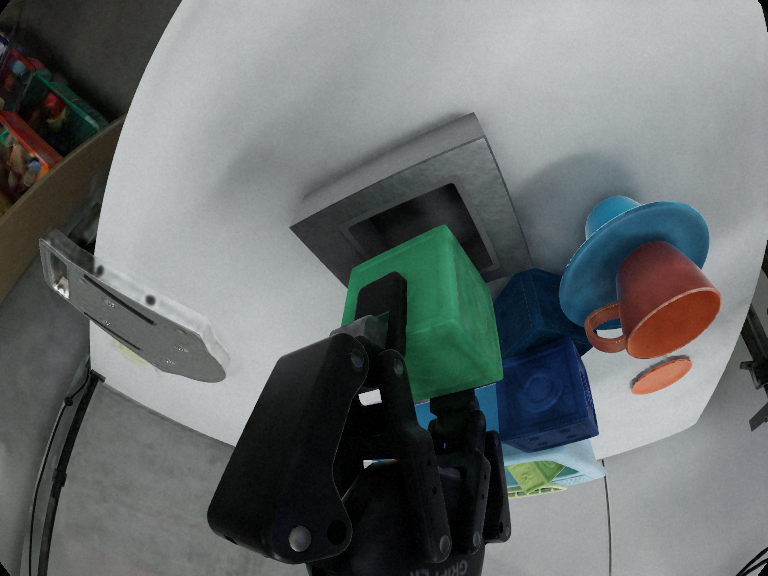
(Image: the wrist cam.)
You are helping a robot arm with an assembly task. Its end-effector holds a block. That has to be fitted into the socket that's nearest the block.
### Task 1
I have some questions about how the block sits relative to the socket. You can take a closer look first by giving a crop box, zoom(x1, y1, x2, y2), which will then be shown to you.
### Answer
zoom(250, 150, 560, 460)
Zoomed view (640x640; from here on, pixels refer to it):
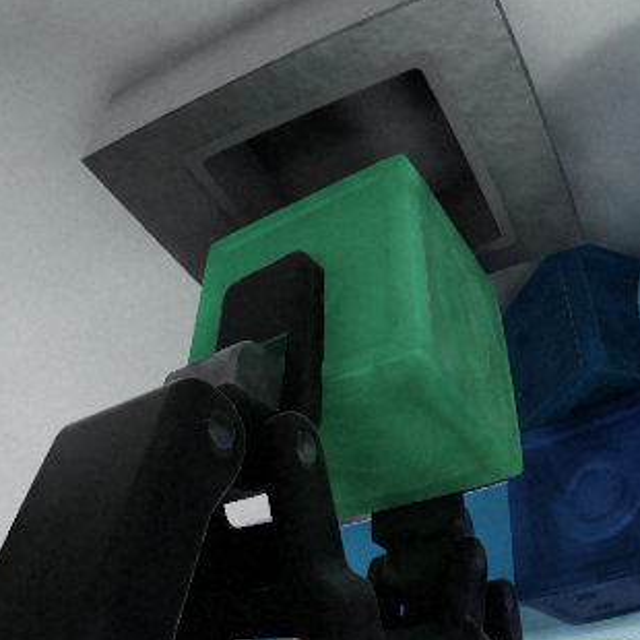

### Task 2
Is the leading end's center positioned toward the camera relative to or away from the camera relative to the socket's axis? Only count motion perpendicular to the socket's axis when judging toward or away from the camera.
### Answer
Away

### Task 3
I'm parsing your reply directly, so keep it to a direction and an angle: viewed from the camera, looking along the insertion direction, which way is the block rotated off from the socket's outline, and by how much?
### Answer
counterclockwise 4°

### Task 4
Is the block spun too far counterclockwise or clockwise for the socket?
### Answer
Counterclockwise

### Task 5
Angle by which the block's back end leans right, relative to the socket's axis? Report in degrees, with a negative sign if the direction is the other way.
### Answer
1

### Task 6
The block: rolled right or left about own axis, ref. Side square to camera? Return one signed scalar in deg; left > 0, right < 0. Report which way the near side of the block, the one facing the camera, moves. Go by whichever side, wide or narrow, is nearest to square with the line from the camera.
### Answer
29
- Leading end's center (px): [358, 266]
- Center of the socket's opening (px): [358, 200]
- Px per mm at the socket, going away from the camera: 3.1
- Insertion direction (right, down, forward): [0.09, -0.75, 0.66]
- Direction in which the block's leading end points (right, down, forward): [0.06, -0.74, 0.66]

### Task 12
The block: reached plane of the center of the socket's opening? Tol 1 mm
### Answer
No
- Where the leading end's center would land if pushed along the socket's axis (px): [358, 240]
